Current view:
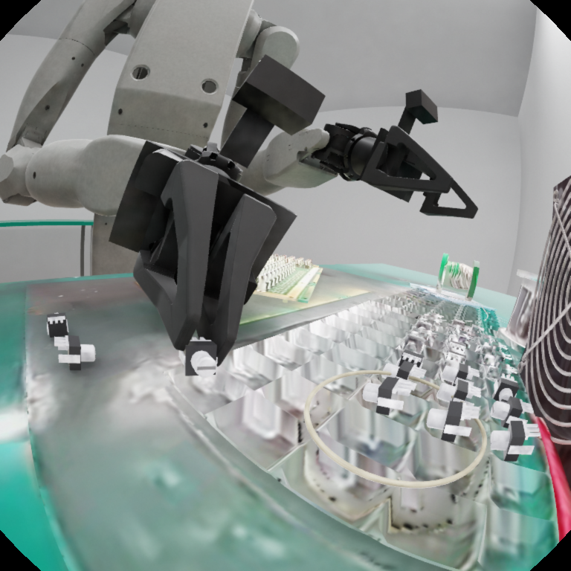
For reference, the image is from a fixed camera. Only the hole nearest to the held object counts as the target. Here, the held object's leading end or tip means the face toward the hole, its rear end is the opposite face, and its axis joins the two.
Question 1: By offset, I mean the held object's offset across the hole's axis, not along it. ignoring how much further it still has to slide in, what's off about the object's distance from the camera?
it's too far
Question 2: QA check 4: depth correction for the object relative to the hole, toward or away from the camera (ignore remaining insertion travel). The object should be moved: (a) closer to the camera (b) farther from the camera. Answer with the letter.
a
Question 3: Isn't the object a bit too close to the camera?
No
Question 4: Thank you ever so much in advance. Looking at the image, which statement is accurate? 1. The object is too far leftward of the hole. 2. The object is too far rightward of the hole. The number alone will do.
1
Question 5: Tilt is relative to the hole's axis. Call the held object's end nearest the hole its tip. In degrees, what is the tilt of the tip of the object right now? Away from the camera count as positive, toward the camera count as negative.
-11°
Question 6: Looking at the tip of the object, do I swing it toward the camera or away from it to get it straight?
Away
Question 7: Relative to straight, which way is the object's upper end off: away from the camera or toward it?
Its upper end is off away from the camera.
